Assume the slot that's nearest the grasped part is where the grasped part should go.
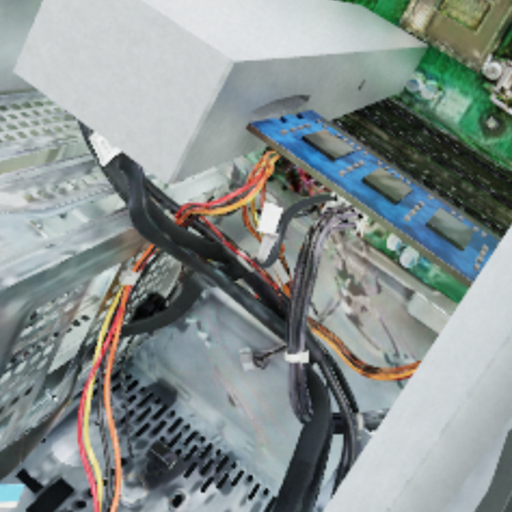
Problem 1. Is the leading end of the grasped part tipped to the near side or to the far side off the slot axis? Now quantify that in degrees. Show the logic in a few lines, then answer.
If it were straight, the grasped part would be seen about 74° from end-on
It's seen about 70° from end-on
Its back end leans 74 - 70 = 4° to the near side, so its leading end points to the far side
Final answer: Far side, 4 degrees
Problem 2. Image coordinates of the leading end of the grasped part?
(282, 118)
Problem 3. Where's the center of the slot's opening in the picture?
(282, 106)
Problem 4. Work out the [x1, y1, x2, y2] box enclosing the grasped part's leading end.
[245, 109, 312, 128]
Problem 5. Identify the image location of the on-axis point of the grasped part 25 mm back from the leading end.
(376, 183)
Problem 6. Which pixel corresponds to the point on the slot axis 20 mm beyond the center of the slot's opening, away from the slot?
(358, 156)
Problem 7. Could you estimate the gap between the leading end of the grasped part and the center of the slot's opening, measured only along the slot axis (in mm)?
1.5 mm
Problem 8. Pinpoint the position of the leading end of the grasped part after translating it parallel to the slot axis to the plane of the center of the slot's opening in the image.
(276, 114)
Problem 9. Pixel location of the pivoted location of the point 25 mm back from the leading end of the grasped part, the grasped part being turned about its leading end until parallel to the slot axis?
(378, 182)
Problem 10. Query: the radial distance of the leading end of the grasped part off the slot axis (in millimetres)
2.1 mm
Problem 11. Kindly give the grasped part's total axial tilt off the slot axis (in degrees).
3 degrees
